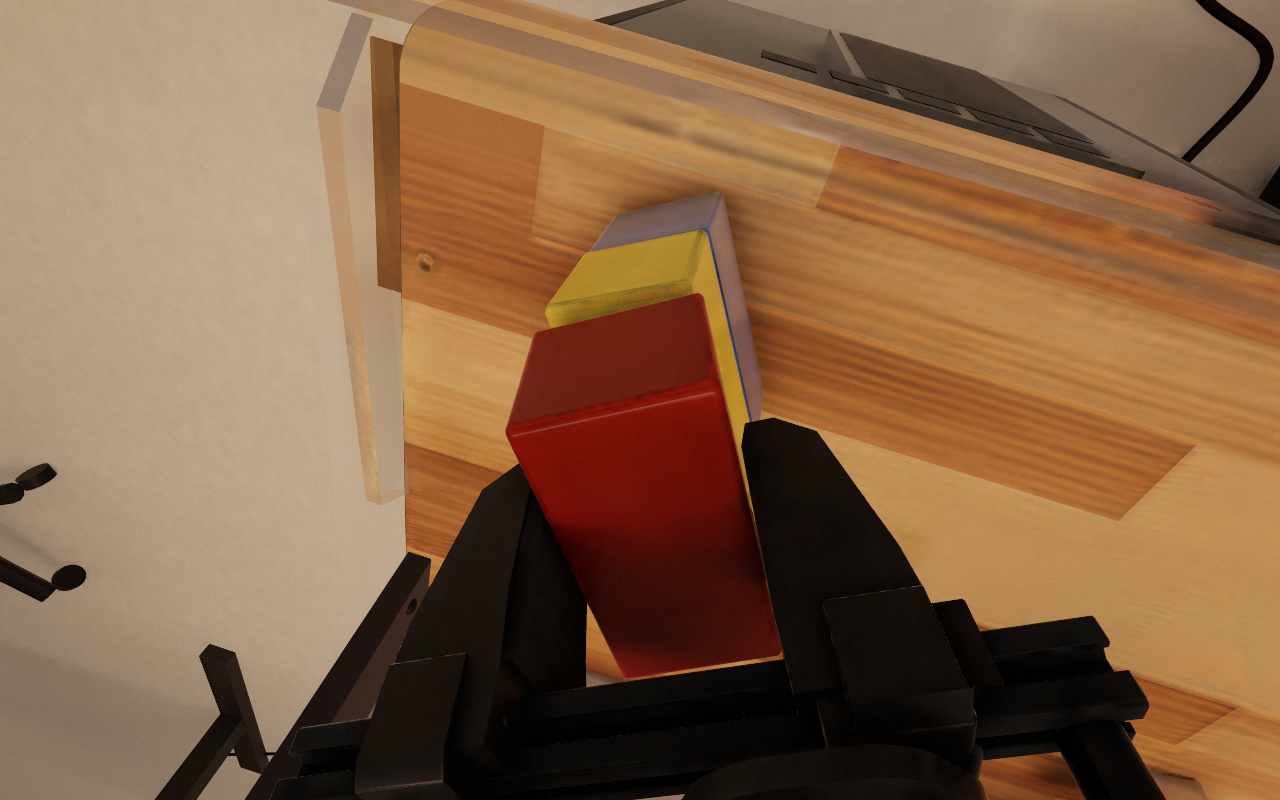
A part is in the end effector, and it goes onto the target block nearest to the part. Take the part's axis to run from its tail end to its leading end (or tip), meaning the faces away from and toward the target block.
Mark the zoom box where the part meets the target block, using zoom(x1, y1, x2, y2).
zoom(410, 250, 840, 680)
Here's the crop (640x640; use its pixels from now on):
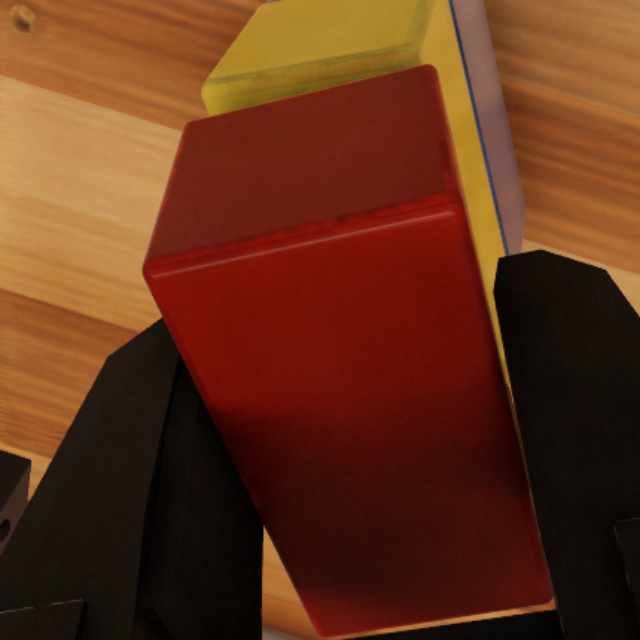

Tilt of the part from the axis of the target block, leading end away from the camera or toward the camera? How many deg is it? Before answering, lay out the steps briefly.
If it were straight, the part would be seen about 40° from end-on
It's seen about 38° from end-on
Its tail end leans 40 - 38 = 2° toward the camera, so its leading end points away from the camera
Answer: Away, 2°

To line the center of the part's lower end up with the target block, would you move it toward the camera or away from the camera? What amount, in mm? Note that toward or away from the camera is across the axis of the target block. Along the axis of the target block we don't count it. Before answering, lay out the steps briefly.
Leading end at (369, 291), target block at (364, 270)
Gap along the axis ≈ 4.5 mm
Pushed straight on, it lands at (375, 270)
Its miss has a component of 3.1 px toward the camera
Scale that way ≈ 5.81 px/mm
Offset = 3.1 / 5.81 = 0.5 mm
Answer: Away, 0.5 mm

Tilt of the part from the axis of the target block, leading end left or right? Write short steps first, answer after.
Leading end at (369, 291)
20 mm back along its center line: (374, 402)
If it were straight, that would be at (338, 401)
The difference has a component of 34.5 px right
At about 8.89 px/mm, that's 34.5 / 8.89 = 3.9 mm
Its tail end leans asin(3.9 / 20) = 11° that way, so its leading end points left
Answer: Left

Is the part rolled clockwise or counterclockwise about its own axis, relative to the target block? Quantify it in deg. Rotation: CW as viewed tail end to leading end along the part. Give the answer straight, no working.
Clockwise, 1°

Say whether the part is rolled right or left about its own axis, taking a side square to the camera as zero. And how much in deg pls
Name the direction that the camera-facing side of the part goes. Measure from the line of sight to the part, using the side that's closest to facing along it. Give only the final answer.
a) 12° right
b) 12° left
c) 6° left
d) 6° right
b
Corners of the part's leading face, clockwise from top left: (181, 118), (434, 57), (518, 427), (322, 463)
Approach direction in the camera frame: [0.20, -0.56, 0.80]
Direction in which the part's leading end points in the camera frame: [0.00, -0.56, 0.83]
